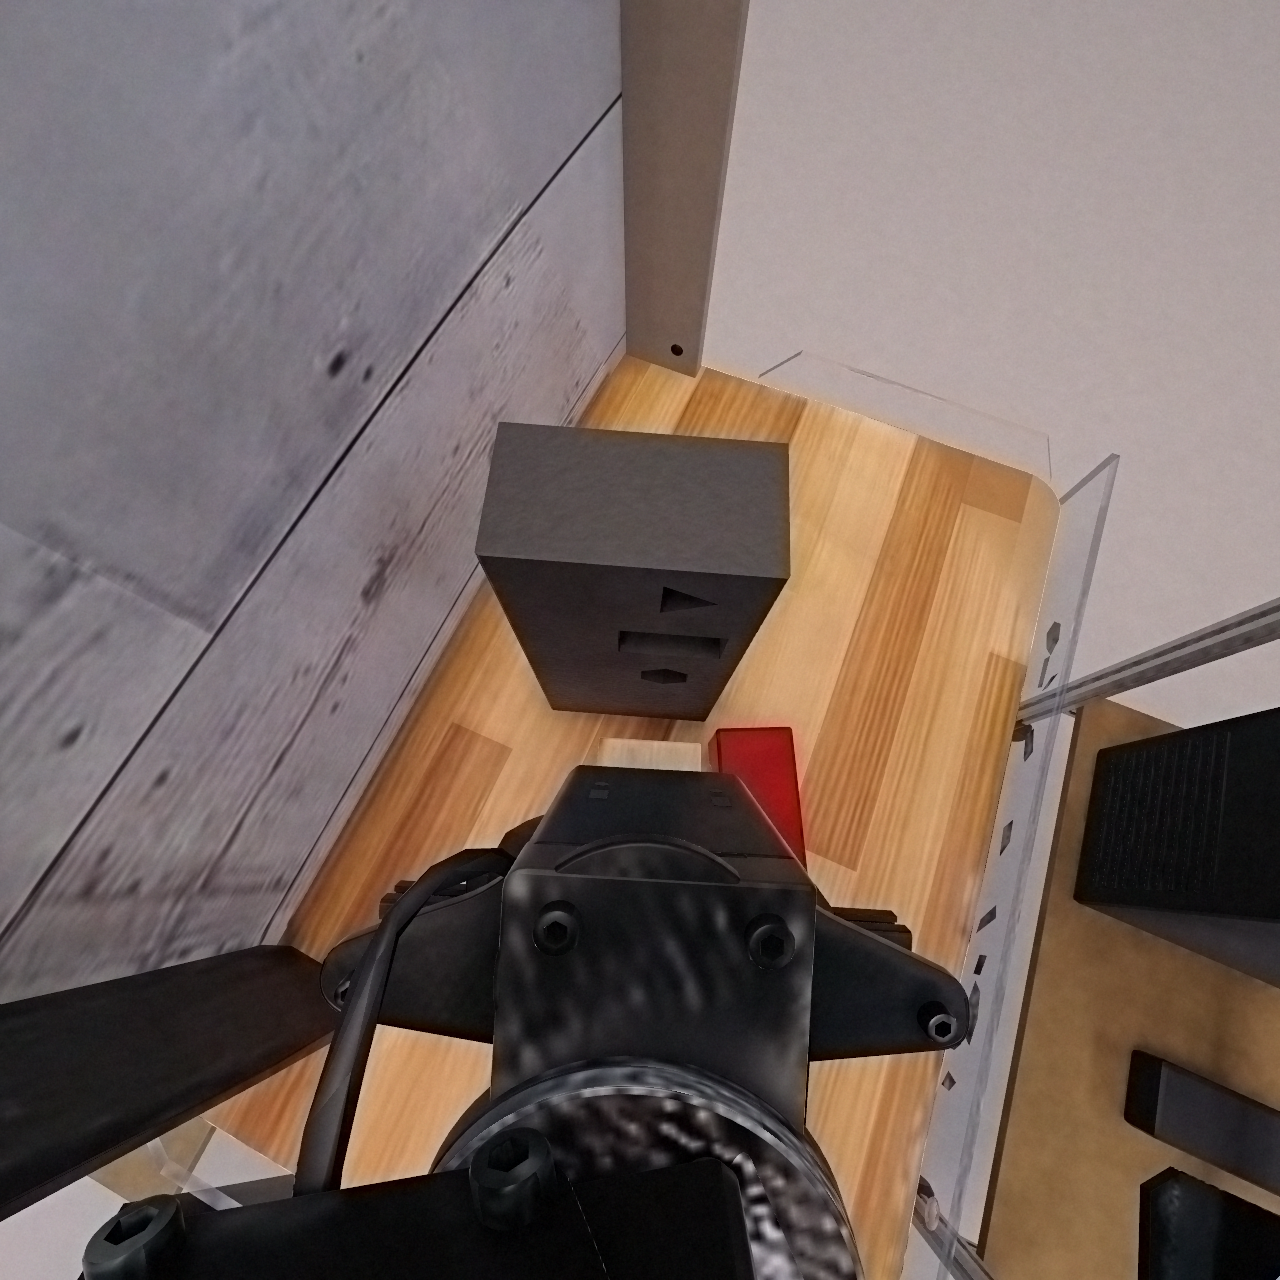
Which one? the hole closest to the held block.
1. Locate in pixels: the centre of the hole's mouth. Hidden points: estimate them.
(671, 645)

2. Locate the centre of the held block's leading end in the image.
(649, 750)

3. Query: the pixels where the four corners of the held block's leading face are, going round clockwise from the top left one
(599, 734), (700, 741), (695, 764), (600, 758)

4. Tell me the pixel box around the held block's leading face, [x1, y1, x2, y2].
[599, 734, 700, 764]

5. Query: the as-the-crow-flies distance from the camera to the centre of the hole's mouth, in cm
17.6 cm

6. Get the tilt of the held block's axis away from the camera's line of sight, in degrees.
64°

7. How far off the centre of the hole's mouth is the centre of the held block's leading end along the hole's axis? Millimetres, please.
29 mm

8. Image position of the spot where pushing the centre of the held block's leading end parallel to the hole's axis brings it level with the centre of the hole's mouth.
(655, 653)

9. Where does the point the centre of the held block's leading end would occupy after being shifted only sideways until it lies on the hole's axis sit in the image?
(665, 746)

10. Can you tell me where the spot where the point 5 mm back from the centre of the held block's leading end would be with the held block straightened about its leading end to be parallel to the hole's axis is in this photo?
(647, 767)

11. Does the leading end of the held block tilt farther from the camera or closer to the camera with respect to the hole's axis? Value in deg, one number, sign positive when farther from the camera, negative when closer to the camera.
17

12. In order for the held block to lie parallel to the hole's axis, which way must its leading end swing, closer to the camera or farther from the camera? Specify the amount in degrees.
Closer, 17°

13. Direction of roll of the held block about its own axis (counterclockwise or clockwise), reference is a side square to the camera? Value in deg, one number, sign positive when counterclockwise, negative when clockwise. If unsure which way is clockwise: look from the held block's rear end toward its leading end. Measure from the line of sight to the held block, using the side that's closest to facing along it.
-1

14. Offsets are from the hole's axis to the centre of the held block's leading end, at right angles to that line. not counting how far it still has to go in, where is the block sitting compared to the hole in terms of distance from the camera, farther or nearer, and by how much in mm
farther, 8 mm

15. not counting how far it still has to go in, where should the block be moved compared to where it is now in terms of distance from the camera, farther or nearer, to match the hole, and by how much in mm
nearer, 8 mm

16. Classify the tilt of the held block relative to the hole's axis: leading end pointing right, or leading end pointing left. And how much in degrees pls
Left, 1°
